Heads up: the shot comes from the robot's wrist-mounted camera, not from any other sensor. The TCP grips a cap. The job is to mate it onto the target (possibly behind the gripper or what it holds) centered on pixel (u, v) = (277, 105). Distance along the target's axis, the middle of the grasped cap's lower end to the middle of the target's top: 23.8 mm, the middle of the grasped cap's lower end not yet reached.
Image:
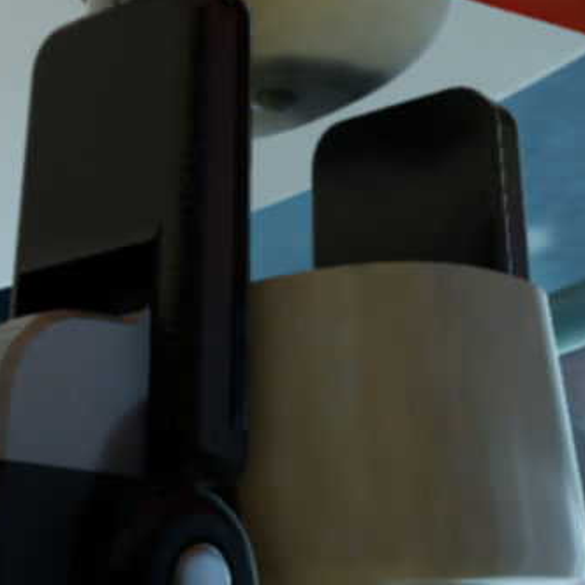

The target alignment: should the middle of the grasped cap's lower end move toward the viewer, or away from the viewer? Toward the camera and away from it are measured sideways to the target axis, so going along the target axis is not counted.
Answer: Away

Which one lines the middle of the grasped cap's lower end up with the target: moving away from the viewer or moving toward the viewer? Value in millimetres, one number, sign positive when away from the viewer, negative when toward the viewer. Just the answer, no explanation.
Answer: 3.7

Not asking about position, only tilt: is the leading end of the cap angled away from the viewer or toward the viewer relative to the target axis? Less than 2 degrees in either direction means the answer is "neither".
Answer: Toward

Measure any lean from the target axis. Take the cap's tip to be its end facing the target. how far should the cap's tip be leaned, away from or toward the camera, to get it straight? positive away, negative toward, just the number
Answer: +5°

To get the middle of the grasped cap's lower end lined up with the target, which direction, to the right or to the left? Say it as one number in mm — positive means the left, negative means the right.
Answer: -0.6

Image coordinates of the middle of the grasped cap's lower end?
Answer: (291, 337)

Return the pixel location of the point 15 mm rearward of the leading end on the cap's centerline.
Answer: (308, 531)

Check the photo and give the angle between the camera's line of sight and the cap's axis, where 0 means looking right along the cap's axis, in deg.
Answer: 77 degrees

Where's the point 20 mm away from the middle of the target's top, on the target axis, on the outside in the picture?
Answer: (295, 308)

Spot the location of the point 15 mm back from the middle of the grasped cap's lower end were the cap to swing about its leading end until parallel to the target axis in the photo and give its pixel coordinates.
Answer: (308, 528)

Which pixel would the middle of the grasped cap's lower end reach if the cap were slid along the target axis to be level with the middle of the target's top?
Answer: (269, 88)

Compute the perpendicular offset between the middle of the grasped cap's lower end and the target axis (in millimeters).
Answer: 3.7 mm
